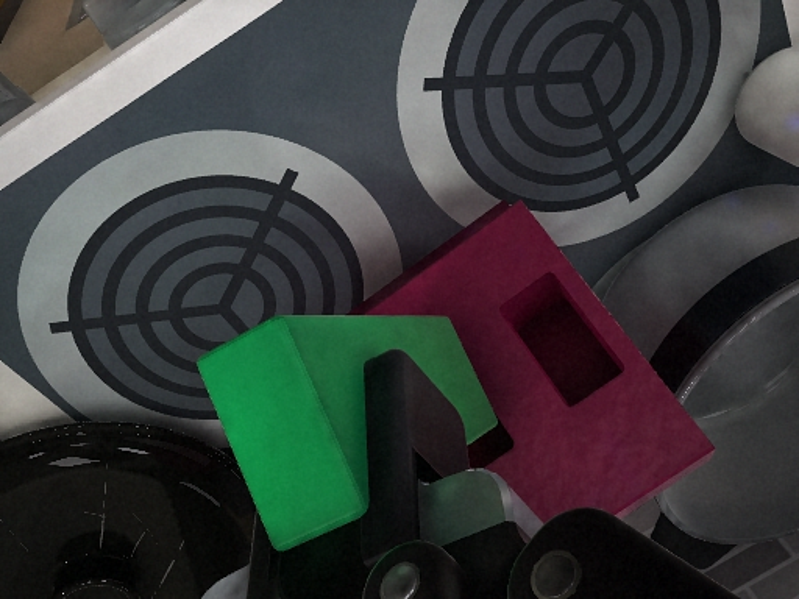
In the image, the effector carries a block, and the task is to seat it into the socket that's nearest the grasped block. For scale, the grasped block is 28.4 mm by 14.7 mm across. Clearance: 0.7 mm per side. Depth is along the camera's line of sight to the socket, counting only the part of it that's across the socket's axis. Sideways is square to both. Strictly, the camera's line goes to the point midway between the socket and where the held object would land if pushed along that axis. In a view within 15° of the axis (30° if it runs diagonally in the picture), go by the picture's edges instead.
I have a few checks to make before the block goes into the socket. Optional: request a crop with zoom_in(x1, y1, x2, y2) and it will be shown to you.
zoom_in(140, 110, 570, 540)
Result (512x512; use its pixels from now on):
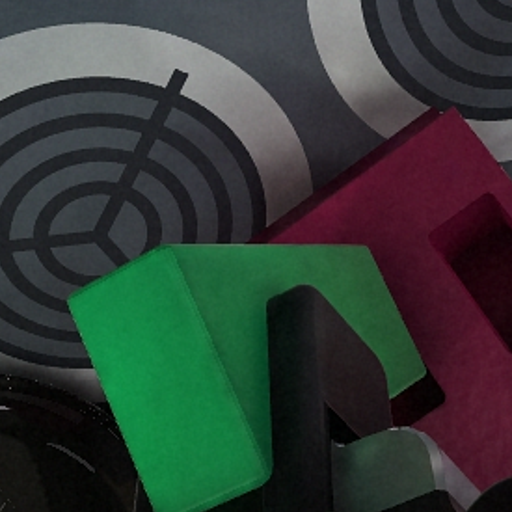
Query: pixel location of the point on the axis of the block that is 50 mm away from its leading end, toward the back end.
(282, 348)
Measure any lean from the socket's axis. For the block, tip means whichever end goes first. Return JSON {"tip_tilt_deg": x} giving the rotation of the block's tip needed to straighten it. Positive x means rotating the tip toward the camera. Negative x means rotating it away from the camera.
{"tip_tilt_deg": 7}
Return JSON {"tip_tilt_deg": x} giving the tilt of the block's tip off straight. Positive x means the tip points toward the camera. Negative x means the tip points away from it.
{"tip_tilt_deg": -7}
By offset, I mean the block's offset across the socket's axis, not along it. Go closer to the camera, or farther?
Closer.
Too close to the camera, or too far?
Too far.
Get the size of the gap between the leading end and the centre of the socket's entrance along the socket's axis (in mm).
4 mm
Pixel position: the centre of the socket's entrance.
(374, 359)
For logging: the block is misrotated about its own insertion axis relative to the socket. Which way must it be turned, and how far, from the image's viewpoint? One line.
counterclockwise 11 degrees
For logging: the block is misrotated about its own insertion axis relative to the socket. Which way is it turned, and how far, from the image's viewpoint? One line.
clockwise 11 degrees
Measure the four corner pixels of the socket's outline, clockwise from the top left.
(304, 322), (367, 277), (448, 399), (381, 445)
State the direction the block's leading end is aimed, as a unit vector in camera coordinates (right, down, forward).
[0.31, 0.02, 0.95]
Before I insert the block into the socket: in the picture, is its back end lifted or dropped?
Dropped
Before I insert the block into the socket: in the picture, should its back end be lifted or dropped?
Lifted
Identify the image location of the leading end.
(365, 322)
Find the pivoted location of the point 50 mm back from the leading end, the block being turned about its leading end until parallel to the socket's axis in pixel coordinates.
(278, 270)
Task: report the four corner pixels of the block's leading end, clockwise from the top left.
(304, 274), (367, 242), (430, 373), (364, 403)
